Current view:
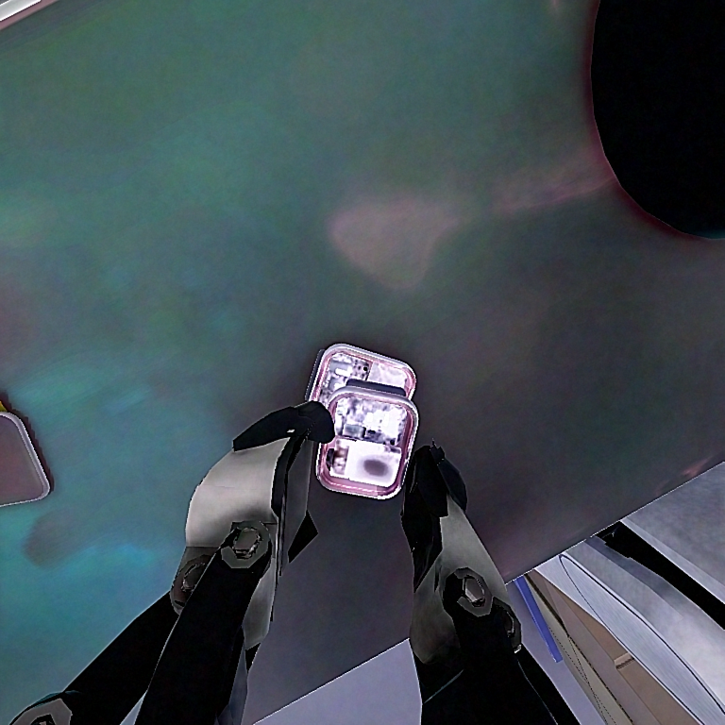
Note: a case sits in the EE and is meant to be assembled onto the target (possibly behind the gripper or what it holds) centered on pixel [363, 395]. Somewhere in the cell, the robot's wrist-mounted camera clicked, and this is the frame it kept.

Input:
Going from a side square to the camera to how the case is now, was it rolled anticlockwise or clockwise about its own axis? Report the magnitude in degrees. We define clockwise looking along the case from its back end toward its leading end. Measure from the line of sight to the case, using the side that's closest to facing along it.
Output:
clockwise, 10°

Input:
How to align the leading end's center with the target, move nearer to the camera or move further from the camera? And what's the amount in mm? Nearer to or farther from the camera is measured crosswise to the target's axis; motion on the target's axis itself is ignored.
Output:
nearer, 16 mm

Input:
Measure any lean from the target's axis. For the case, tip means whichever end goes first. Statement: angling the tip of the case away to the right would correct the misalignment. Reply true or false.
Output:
false

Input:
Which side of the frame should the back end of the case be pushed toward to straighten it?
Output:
Right
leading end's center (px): (365, 433)
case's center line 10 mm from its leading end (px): (365, 445)
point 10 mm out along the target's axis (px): (366, 403)
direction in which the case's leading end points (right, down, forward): [0.02, -0.21, 0.98]
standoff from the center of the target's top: 4 mm
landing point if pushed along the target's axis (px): (364, 429)
